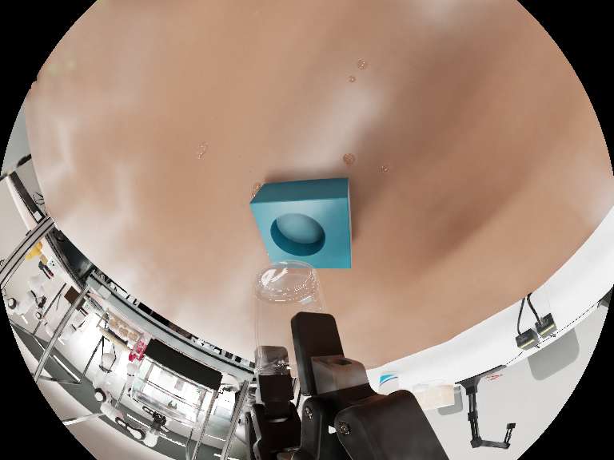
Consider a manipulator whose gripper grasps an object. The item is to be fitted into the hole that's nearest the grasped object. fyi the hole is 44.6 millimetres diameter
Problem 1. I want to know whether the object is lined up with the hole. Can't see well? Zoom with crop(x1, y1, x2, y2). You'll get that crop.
crop(210, 170, 370, 330)
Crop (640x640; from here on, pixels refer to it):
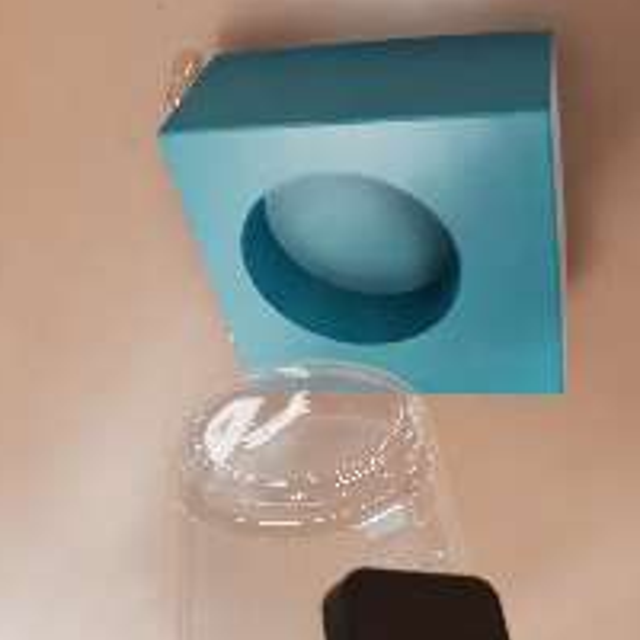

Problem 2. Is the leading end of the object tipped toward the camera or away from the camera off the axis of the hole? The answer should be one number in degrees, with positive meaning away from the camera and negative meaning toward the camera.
-1

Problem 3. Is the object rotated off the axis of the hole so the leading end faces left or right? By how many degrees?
left, 22°
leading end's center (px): [297, 426]
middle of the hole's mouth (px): [349, 265]
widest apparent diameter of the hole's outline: 225 px
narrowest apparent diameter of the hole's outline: 166 px
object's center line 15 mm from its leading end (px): [309, 506]
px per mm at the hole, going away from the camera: 3.7
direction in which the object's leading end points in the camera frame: [-0.18, -0.71, 0.68]
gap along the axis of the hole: 41 mm
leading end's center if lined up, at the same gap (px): [296, 426]
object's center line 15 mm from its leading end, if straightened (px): [273, 500]
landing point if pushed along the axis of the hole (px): [349, 265]
